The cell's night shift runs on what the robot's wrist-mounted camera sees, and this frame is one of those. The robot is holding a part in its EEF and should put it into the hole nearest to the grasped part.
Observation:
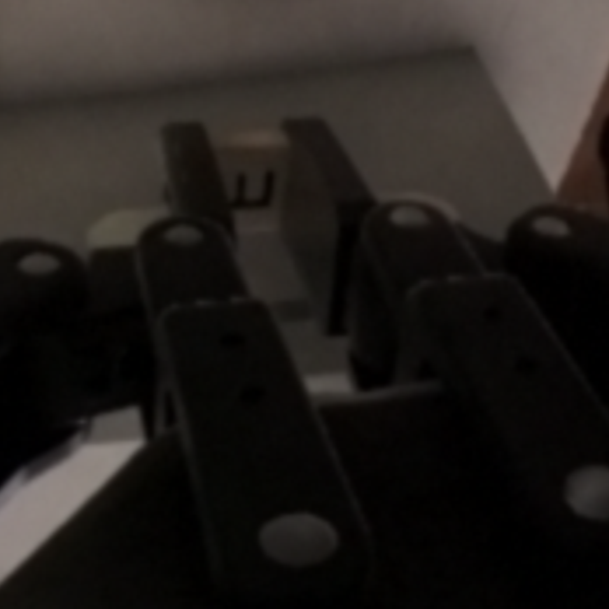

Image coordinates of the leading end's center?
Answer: (233,226)

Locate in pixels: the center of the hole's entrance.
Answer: (292,310)

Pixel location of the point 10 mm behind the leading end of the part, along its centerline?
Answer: (237,182)

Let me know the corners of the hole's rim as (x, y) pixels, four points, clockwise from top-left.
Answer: (240,307), (339,292), (345,313), (244,328)

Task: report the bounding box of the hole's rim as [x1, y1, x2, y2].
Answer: [240, 292, 345, 328]

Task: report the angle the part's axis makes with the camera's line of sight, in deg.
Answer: 49

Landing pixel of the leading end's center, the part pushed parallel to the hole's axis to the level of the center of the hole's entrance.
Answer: (234,309)

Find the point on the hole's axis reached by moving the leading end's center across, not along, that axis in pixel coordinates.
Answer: (297,226)

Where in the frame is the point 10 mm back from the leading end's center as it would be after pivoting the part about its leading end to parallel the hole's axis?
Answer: (233,187)
